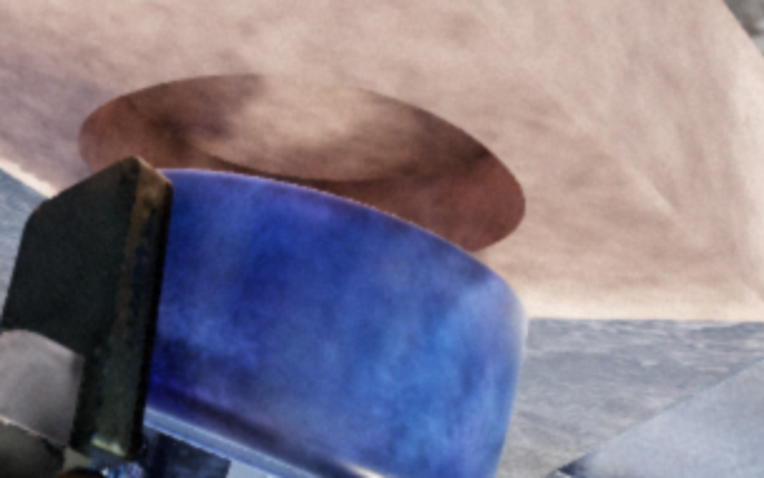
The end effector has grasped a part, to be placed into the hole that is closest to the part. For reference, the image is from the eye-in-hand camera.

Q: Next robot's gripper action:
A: Tilt the part's back end 3° to the right and 5° nearer to the camera, pivoting on its leading end. Shift the part 3.7 mm to the left and 3.2 mm further from the camera. Then slide it straight in.
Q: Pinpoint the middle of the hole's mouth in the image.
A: [275, 185]
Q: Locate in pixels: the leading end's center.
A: [282, 248]
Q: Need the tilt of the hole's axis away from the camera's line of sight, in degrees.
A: 66°
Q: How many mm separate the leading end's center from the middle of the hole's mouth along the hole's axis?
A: 10.9 mm
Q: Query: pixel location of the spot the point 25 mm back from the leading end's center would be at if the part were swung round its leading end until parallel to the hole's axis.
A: [233, 415]
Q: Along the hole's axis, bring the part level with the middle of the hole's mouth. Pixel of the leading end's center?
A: [300, 184]
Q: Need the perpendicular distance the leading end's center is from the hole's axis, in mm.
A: 4.9 mm
